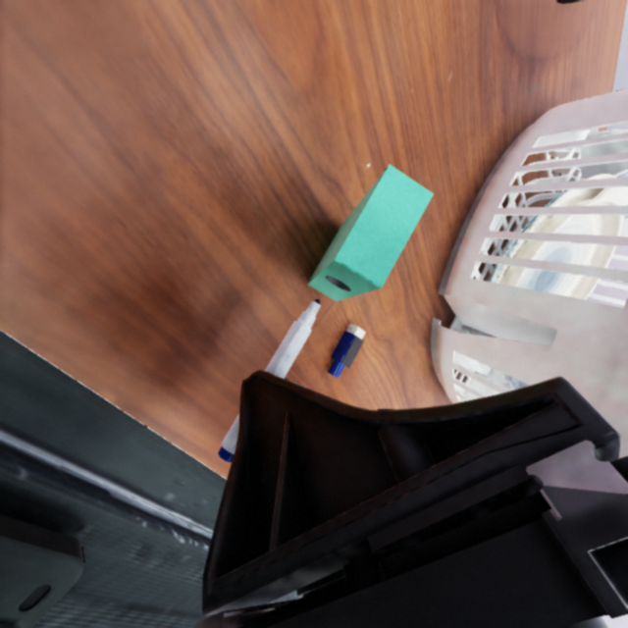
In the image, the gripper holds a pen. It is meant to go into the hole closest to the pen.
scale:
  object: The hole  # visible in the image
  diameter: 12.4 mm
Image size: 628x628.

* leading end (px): (318, 299)
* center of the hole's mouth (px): (338, 283)
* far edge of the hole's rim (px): (336, 286)
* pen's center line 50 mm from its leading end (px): (265, 389)
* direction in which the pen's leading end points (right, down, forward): [0.50, -0.85, 0.16]
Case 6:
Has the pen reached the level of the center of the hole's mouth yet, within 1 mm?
no
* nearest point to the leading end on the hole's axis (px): (327, 302)
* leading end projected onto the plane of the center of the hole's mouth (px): (329, 280)
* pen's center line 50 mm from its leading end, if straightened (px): (267, 389)
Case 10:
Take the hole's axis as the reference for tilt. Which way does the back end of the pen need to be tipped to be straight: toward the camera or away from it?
The back end needs to be tipped away from the camera.
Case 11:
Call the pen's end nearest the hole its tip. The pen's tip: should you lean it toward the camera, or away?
toward
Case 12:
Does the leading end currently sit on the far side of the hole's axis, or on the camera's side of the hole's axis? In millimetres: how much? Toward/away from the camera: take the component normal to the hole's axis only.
Hard to tell from this view: probably between 4.0 mm to the camera's side and 6.0 mm to the far side. I'd look again from closer, or from another side.
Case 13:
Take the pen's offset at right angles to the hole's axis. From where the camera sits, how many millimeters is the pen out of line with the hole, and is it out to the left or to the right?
4.5 mm, to the left
